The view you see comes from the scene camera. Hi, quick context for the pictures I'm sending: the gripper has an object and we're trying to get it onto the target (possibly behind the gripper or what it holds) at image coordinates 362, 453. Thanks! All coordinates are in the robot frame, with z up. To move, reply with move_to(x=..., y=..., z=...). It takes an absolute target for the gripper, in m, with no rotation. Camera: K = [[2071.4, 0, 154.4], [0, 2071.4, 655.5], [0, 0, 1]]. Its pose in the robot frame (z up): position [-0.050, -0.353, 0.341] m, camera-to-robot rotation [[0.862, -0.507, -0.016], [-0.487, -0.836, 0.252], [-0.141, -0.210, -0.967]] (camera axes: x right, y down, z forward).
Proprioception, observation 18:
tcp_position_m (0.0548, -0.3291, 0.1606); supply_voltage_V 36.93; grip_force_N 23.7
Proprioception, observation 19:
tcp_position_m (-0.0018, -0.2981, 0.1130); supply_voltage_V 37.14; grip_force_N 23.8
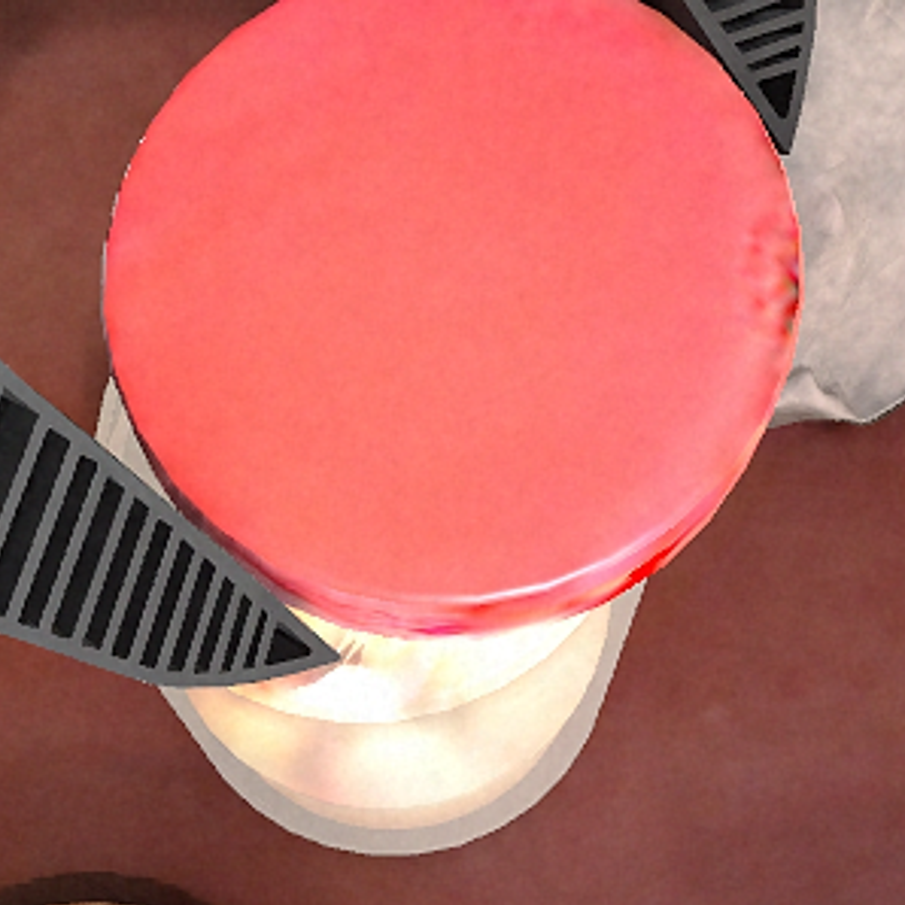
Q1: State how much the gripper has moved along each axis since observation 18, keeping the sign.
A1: (-0.0566, 0.0310, -0.0476)
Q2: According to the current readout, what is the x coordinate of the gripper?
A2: -0.0018
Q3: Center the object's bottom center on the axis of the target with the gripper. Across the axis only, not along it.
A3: move_to(x=-0.0151, y=-0.3017, z=0.1130)
